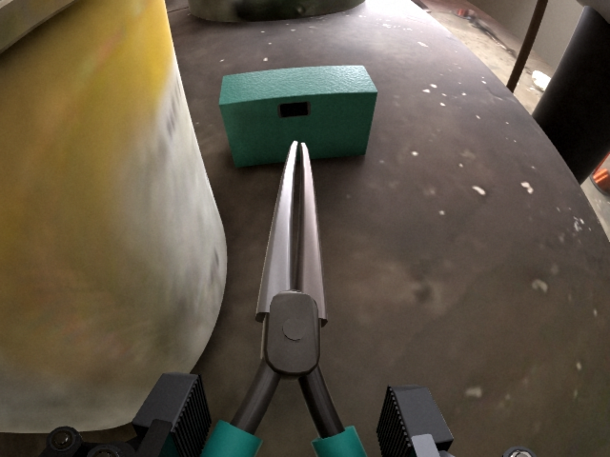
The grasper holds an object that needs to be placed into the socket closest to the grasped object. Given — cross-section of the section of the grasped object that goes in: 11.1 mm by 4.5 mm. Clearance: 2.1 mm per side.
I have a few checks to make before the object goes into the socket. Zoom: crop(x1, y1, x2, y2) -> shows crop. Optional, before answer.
crop(210, 70, 370, 230)
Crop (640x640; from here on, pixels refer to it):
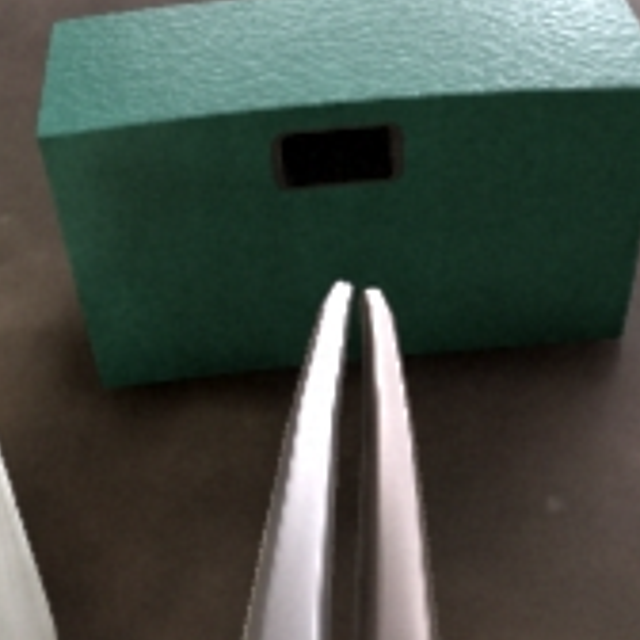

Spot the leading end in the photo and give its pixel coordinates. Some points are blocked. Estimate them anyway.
(356, 293)

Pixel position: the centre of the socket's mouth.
(338, 157)

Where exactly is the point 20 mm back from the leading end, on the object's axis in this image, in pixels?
(352, 405)

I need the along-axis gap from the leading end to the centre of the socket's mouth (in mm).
29.5

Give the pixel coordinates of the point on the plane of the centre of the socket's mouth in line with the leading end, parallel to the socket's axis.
(331, 141)

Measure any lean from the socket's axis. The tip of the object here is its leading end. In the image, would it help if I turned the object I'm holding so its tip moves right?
No

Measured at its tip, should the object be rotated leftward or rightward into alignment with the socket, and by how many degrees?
Leftward, 6.4°

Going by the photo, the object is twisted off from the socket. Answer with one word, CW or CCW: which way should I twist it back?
CCW

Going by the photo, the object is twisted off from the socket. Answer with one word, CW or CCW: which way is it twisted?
CW

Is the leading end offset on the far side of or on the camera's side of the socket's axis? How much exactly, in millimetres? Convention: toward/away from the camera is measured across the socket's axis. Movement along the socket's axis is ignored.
2.8 mm to the camera's side

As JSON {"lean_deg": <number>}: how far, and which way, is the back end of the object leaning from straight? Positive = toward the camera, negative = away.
{"lean_deg": 10.3}
